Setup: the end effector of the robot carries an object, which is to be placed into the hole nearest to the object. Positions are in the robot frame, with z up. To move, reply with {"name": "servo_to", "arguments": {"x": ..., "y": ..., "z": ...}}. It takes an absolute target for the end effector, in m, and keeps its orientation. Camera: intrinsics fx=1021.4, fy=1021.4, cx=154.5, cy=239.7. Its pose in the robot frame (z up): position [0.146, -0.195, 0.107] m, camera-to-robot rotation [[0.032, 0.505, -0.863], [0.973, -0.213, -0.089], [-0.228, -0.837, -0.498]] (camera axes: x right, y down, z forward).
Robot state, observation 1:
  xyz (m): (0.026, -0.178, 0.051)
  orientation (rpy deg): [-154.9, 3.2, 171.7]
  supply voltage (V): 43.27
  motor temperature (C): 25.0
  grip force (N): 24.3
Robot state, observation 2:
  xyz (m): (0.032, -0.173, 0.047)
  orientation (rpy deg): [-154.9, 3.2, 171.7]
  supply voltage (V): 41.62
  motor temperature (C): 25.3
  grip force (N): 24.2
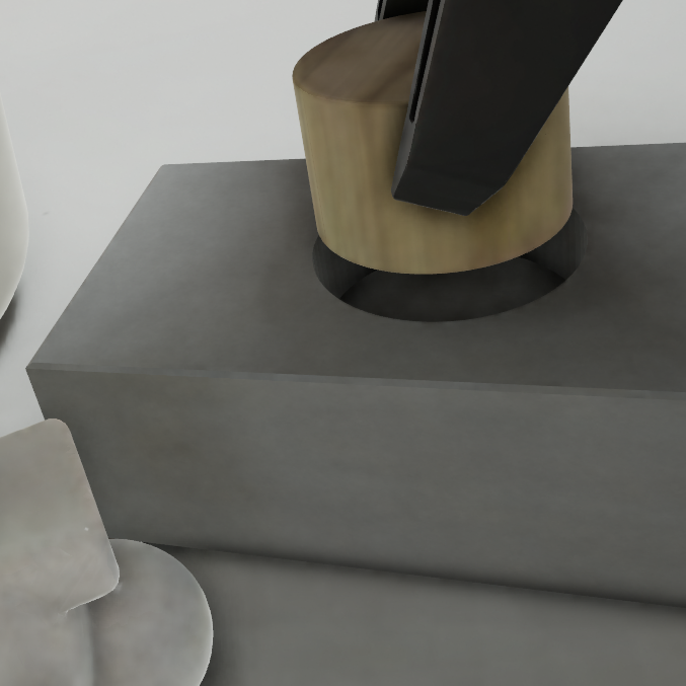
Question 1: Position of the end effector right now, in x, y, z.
(0.032, -0.173, 0.047)
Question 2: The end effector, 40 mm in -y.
{"name": "servo_to", "arguments": {"x": 0.032, "y": -0.213, "z": 0.047}}
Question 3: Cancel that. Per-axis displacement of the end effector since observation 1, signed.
(0.006, 0.005, -0.004)
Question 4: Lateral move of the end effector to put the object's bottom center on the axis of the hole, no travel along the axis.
{"name": "servo_to", "arguments": {"x": 0.032, "y": -0.173, "z": 0.047}}
